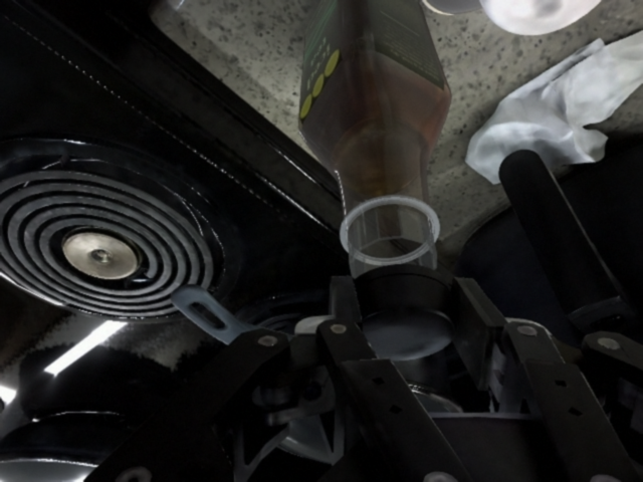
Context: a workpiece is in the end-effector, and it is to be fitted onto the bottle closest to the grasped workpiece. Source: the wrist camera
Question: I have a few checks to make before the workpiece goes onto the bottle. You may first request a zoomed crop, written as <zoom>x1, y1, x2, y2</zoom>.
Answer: <zoom>290, 190, 460, 360</zoom>
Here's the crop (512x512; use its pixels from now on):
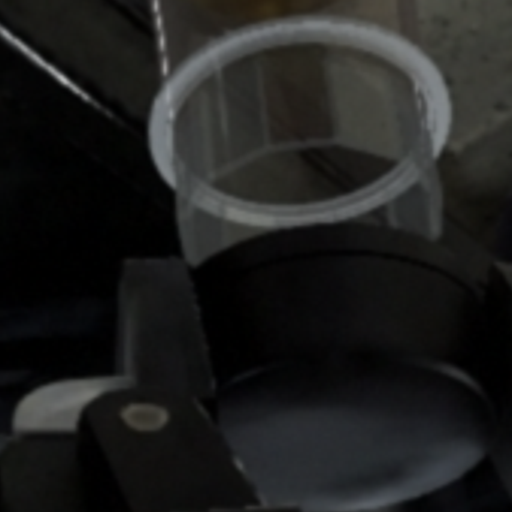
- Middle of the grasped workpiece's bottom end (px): [319, 313]
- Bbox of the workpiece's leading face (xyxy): [163, 218, 477, 394]
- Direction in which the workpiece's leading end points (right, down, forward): [-0.01, -0.75, 0.66]
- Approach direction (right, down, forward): [0.00, -0.74, 0.68]
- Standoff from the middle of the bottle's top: 8.5 mm
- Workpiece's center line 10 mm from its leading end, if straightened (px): [328, 382]
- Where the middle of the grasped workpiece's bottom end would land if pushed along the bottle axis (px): [312, 259]

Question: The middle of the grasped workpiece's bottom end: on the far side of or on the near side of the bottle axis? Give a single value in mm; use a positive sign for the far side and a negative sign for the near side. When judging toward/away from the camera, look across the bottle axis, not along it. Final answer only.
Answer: 6.6
